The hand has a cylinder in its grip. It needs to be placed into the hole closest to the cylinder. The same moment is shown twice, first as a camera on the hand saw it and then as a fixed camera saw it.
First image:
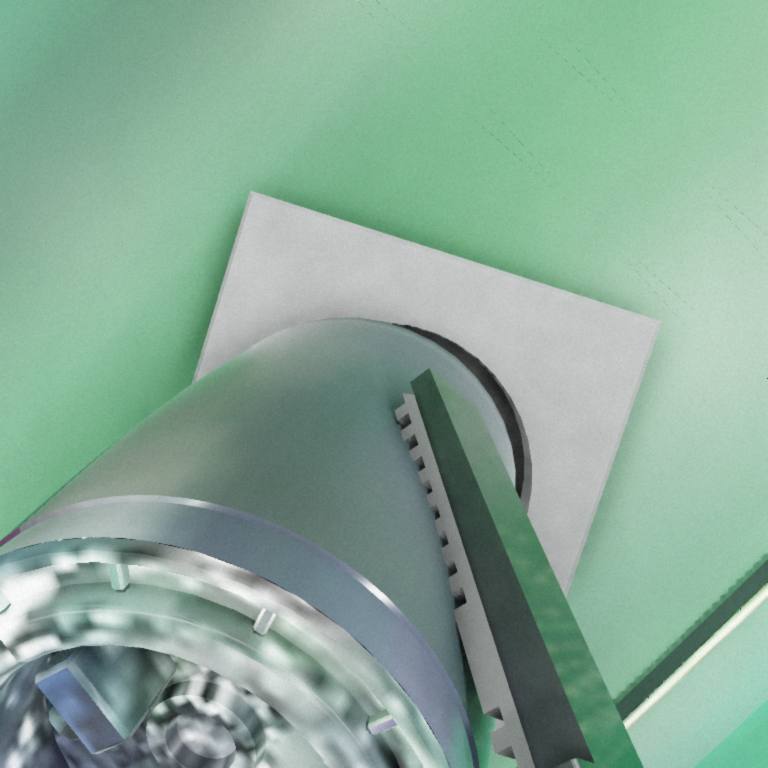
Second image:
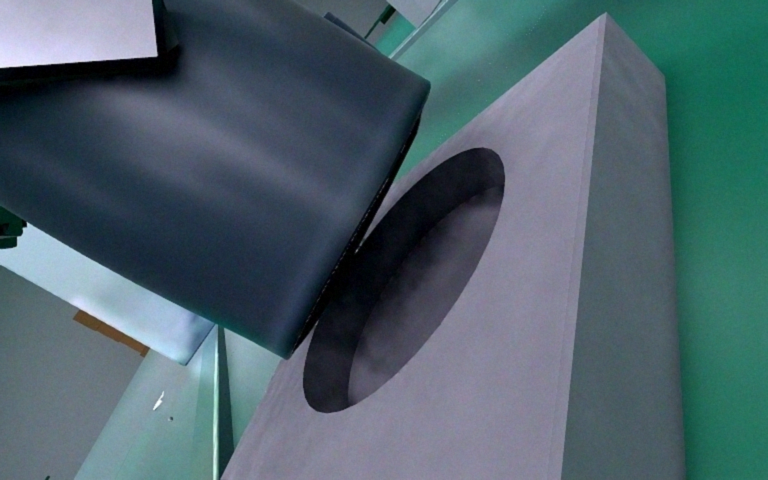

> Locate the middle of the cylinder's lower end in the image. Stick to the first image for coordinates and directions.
(354, 470)
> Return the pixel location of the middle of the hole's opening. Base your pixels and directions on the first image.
(377, 475)
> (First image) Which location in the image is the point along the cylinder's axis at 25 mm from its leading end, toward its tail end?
(323, 525)
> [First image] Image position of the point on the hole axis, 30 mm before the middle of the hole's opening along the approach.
(368, 503)
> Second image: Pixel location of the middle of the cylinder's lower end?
(368, 227)
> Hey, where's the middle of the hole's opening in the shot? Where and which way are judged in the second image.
(391, 268)
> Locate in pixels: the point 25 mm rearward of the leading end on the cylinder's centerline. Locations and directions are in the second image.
(274, 175)
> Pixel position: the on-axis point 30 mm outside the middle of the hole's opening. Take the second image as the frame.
(283, 192)
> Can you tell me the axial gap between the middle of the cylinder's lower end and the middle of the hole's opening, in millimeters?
9.7 mm
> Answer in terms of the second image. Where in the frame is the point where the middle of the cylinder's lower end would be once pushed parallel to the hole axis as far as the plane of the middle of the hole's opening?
(400, 250)
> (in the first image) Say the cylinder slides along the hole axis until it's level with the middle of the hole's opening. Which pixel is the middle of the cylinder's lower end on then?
(358, 463)
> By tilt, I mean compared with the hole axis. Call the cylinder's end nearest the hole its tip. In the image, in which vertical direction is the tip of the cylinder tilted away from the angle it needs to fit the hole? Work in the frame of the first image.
Up
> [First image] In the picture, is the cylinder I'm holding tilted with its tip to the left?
No
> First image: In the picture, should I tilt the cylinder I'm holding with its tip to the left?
Yes
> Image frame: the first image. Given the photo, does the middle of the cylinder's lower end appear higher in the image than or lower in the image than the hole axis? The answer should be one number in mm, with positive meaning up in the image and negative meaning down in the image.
2.7
